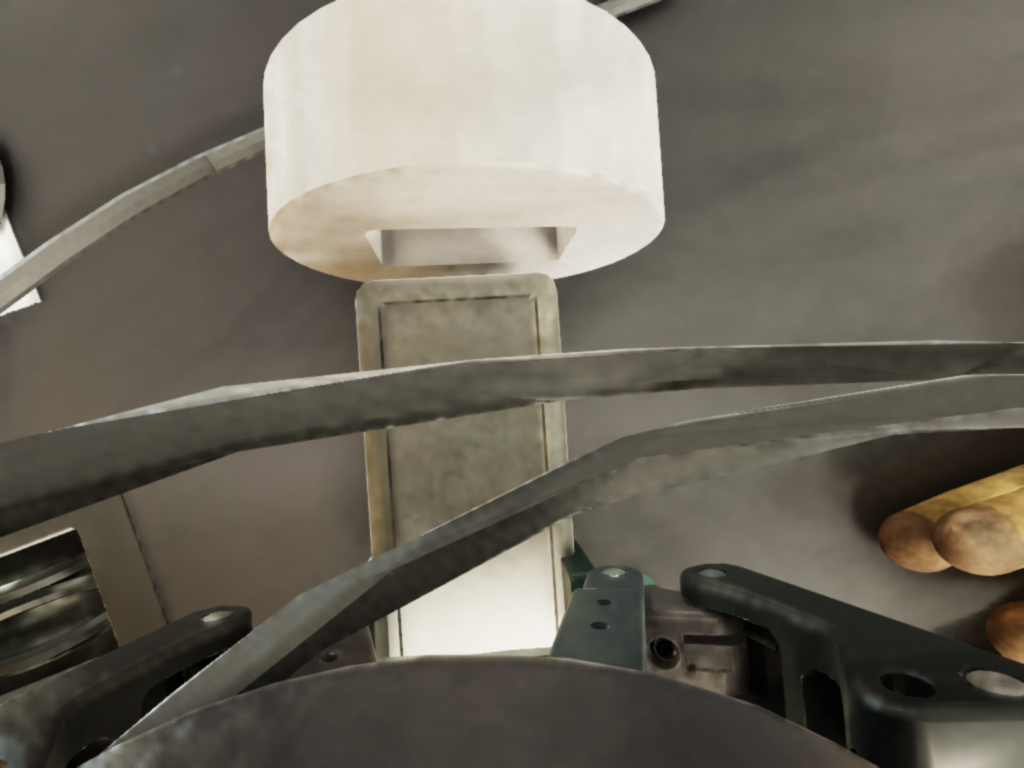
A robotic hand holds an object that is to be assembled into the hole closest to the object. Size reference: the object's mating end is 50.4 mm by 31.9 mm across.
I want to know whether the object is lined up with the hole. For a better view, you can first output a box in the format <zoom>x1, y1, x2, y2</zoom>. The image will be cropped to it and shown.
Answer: <zoom>140, 168, 740, 768</zoom>
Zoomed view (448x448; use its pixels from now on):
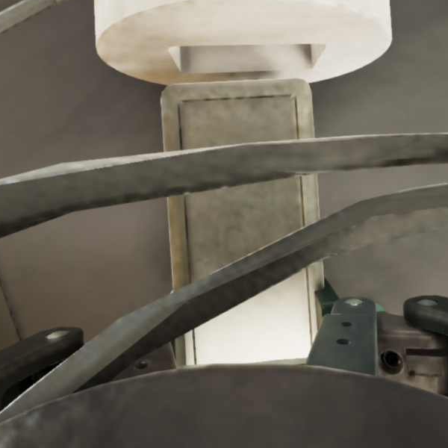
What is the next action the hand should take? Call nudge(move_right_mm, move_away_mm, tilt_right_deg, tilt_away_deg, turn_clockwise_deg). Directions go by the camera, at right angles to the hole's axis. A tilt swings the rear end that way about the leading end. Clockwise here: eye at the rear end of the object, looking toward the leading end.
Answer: nudge(4.5, -5.0, -1, -2, 0)
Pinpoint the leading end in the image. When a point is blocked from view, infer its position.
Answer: (237, 87)
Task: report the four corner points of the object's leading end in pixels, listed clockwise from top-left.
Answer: (162, 82), (307, 74), (295, 92), (177, 98)
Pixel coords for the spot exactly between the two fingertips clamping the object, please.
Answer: (251, 305)
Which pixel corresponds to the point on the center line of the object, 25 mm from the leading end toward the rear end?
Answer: (241, 156)
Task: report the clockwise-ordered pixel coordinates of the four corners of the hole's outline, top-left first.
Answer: (165, 46), (329, 42), (311, 69), (181, 73)
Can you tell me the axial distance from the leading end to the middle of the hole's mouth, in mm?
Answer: 9
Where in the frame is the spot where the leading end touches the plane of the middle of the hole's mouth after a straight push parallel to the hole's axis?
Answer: (235, 64)
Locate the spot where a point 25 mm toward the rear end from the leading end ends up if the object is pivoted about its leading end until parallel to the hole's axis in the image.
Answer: (240, 156)
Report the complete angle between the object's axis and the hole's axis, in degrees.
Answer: 2
